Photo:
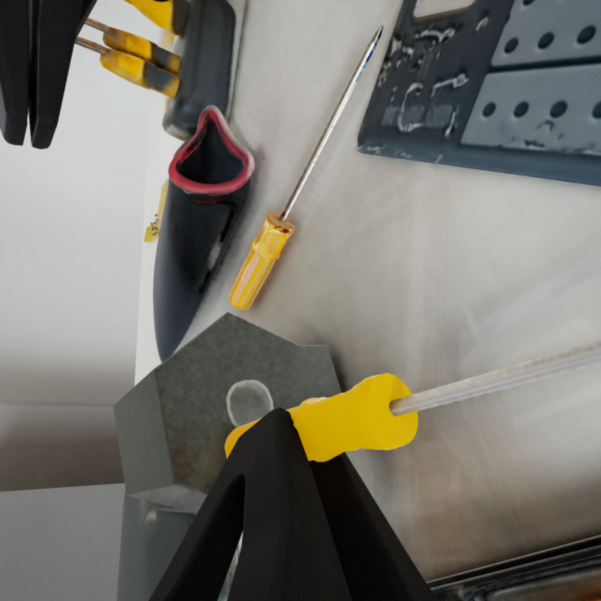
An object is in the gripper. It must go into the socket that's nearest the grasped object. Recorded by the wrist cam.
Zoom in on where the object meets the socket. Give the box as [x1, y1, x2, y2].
[110, 340, 360, 590]
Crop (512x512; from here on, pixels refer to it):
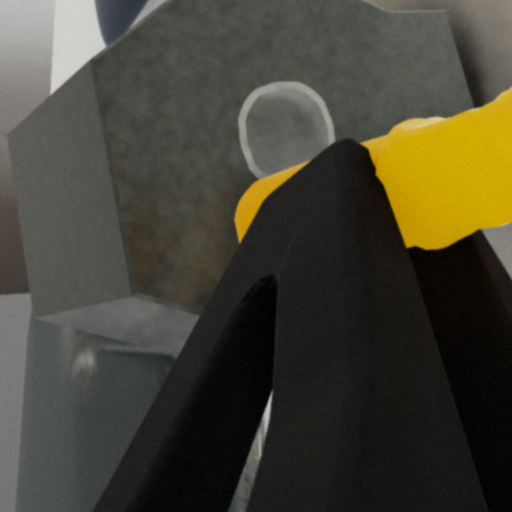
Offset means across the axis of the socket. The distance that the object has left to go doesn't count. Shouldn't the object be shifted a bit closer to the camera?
No
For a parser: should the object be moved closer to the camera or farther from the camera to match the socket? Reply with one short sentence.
It should be moved farther from the camera.
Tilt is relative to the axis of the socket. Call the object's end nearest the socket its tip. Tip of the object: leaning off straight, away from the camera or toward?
Toward
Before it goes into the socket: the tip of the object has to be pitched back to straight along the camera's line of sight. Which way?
Away from the lens
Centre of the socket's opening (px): (288, 134)
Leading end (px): (268, 225)
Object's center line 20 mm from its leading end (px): (362, 199)
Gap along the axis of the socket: 13 mm
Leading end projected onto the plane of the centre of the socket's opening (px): (223, 238)
